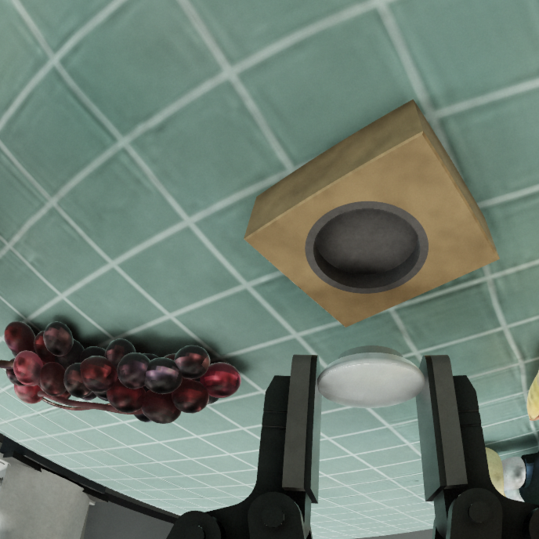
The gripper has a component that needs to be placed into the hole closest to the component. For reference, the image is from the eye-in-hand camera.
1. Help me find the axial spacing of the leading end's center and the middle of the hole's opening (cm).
2.99
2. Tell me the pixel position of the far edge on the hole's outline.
[368, 288]
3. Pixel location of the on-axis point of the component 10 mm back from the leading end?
[371, 395]
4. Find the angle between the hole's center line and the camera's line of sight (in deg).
42
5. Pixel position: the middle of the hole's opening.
[366, 251]
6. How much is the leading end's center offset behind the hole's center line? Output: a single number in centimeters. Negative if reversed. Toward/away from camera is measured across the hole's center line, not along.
1.48
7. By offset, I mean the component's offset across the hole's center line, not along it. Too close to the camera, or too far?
Too far.
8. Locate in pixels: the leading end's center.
[370, 362]
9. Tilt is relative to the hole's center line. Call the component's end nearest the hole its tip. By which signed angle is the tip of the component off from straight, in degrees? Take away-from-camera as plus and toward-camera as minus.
-4°
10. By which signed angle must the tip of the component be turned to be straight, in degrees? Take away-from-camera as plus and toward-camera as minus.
+4°
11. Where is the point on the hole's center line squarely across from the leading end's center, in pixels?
[369, 331]
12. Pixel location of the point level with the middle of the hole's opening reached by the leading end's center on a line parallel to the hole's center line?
[367, 285]
